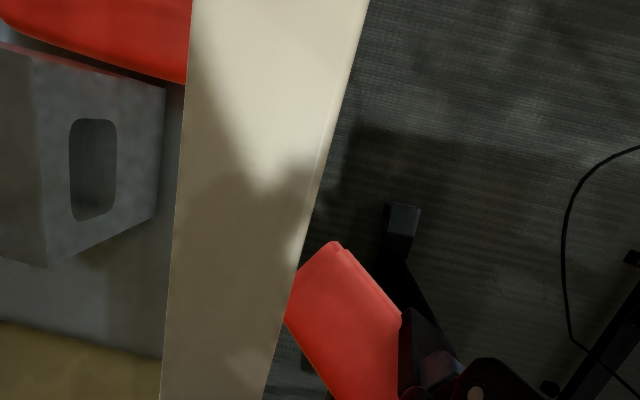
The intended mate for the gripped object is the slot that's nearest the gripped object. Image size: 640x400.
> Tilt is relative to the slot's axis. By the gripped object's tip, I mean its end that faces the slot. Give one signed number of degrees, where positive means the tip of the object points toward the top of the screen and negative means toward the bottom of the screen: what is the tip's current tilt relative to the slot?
34
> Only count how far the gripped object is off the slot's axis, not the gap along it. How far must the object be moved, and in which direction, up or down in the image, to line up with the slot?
16 mm up
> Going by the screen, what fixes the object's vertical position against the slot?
Bring it higher
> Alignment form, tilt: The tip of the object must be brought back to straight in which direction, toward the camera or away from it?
The tip must be brought back 20° toward the camera.
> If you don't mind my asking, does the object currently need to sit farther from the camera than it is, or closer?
closer
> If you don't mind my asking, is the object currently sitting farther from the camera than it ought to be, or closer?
farther
